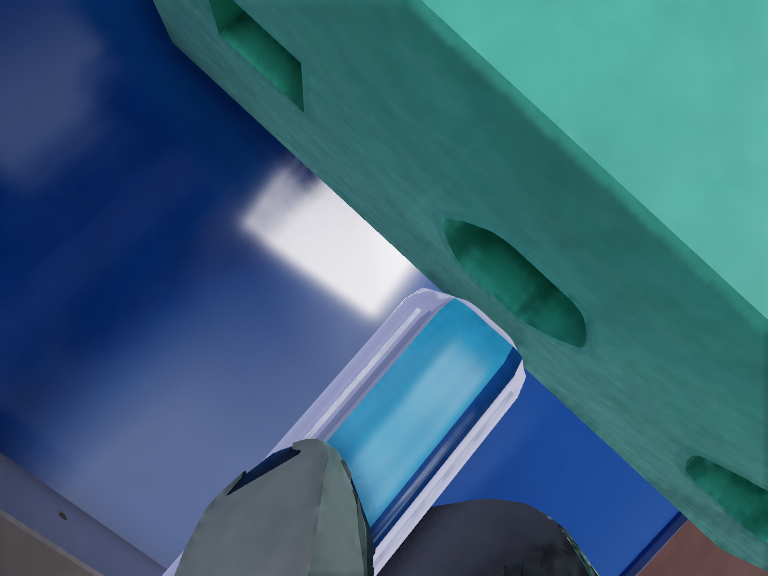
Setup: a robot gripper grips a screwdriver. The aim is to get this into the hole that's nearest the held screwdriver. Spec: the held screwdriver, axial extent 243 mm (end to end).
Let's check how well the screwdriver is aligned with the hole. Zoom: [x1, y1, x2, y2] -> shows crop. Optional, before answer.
[200, 150, 620, 570]
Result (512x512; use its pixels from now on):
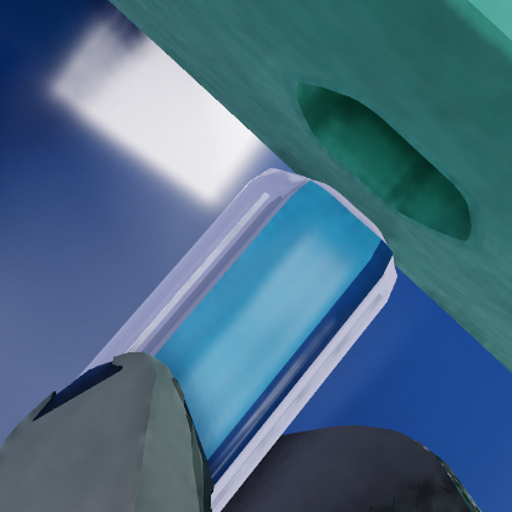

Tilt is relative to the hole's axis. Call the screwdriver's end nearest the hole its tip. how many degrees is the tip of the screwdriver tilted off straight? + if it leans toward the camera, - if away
-4°

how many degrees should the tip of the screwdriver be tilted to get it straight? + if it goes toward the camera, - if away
+4°

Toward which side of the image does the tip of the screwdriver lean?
Left

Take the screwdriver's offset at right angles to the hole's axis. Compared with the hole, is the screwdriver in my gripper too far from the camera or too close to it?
It's too far from the camera.

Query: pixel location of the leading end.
[341, 212]

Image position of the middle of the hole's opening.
[380, 162]

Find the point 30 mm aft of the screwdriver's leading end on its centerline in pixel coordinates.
[188, 396]

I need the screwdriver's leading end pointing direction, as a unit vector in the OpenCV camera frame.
[0.65, -0.73, 0.22]

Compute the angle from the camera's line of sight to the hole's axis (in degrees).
75°

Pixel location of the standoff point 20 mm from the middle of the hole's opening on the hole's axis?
[273, 281]

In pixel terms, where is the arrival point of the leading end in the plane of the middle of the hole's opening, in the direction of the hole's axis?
[377, 171]

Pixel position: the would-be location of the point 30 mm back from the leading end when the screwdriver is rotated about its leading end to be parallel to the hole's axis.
[183, 390]

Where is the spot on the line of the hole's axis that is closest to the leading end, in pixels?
[342, 204]
